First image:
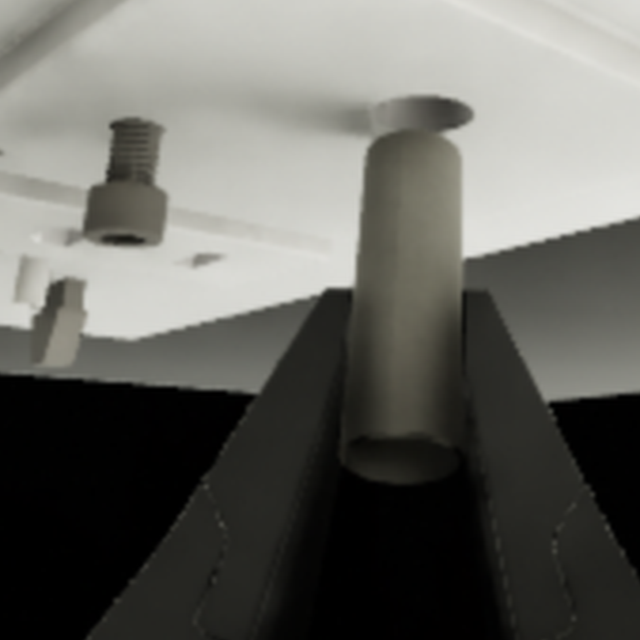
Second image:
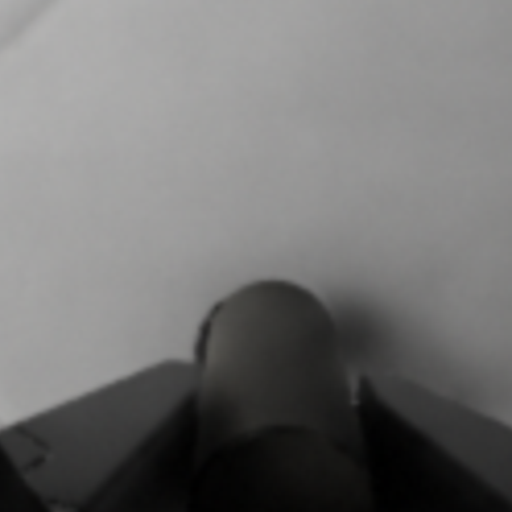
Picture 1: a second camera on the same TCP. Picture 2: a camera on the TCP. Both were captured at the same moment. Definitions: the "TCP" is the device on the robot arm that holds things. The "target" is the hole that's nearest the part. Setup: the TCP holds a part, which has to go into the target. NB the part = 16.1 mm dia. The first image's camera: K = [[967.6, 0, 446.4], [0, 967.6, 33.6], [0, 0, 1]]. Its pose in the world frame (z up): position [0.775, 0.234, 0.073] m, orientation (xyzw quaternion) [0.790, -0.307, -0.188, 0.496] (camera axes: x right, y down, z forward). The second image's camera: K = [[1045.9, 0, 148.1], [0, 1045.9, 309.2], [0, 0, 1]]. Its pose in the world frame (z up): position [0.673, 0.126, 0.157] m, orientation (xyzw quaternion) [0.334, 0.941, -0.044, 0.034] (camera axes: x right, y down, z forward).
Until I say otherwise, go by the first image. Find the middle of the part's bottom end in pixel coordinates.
[413, 158]

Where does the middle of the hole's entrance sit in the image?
[421, 115]

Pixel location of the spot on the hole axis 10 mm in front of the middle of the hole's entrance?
[421, 173]

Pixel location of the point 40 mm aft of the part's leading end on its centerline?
[404, 392]

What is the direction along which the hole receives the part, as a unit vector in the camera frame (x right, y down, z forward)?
[-0.01, -0.90, 0.44]

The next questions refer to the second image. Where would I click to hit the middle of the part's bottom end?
[271, 340]

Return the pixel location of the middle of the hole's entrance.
[259, 352]

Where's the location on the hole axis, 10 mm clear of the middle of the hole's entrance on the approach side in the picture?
[260, 351]

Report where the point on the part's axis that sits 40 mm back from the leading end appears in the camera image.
[280, 471]

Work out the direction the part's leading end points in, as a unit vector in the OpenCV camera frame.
[0.09, -0.27, 0.96]

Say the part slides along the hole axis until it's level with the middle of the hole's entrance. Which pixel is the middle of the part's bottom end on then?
[270, 341]

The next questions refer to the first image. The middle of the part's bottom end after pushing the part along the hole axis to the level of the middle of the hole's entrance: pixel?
[414, 119]

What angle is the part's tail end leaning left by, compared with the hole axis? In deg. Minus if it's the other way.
1

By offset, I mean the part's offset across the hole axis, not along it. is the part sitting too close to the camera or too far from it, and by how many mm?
too far from the camera, 1.6 mm

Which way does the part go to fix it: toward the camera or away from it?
Toward the camera, 1.6 mm.

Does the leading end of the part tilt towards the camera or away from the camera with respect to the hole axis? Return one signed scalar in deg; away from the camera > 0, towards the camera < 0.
19

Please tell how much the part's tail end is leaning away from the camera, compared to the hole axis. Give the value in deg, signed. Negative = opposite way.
-19
